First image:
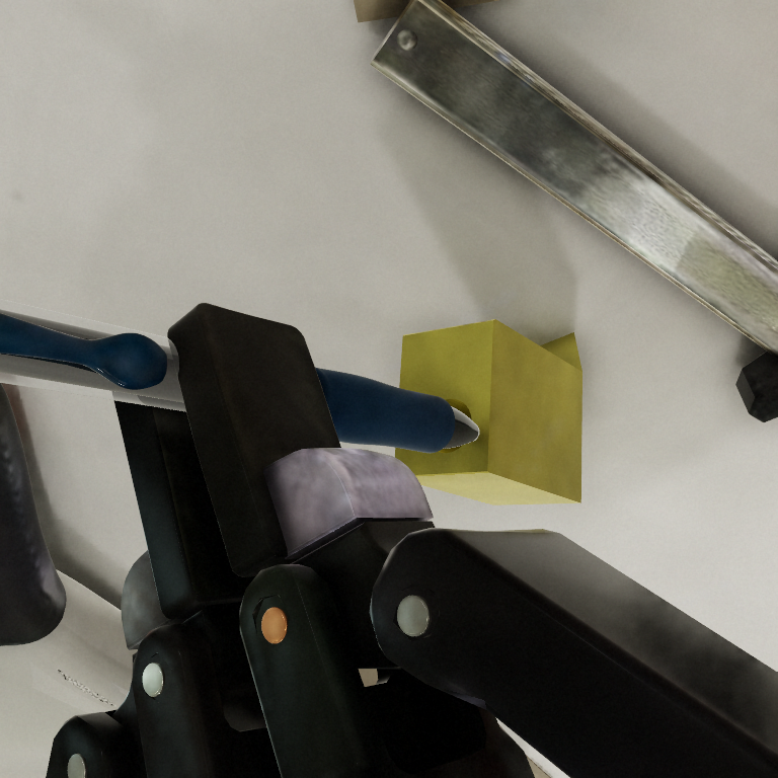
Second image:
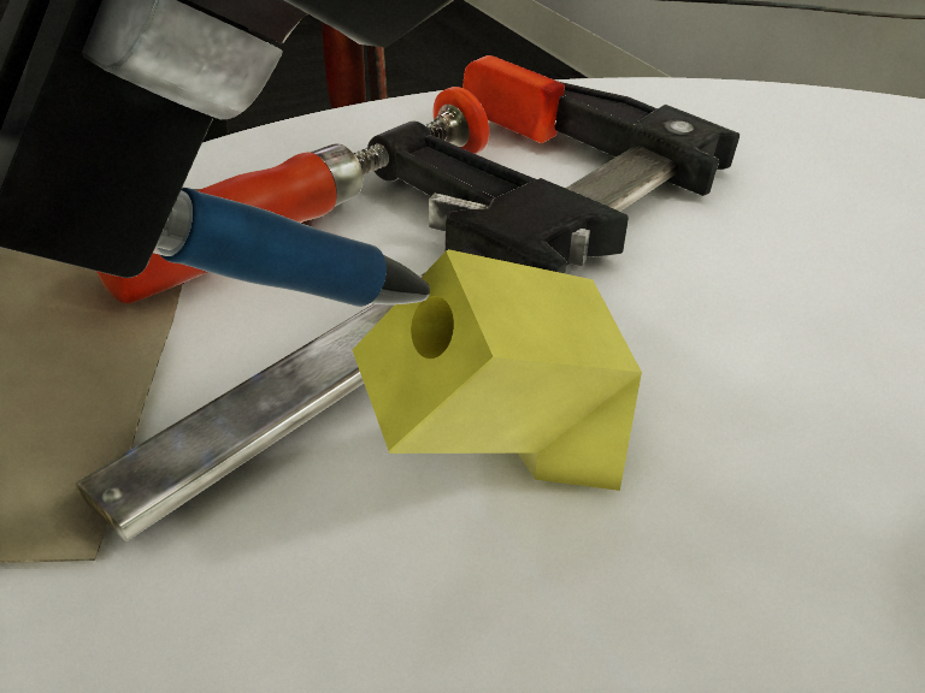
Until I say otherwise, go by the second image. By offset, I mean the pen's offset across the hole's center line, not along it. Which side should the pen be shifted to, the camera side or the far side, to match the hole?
The camera side, 3 mm.
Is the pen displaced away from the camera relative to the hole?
Yes
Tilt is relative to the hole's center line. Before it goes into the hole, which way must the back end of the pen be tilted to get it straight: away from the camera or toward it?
The back end must be tilted 4.1° away from the camera.
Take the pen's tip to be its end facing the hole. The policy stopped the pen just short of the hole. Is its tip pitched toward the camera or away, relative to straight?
Its tip is pitched away from the camera.
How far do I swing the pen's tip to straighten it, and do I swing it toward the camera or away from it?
4.1°, toward the camera
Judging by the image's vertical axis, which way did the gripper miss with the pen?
Up
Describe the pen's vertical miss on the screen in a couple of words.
Too far up
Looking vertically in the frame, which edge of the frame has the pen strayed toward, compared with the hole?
The top edge
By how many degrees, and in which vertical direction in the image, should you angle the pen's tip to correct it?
4.4° up
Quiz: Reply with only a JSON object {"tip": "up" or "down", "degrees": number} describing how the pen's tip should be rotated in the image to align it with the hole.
{"tip": "up", "degrees": 4.4}
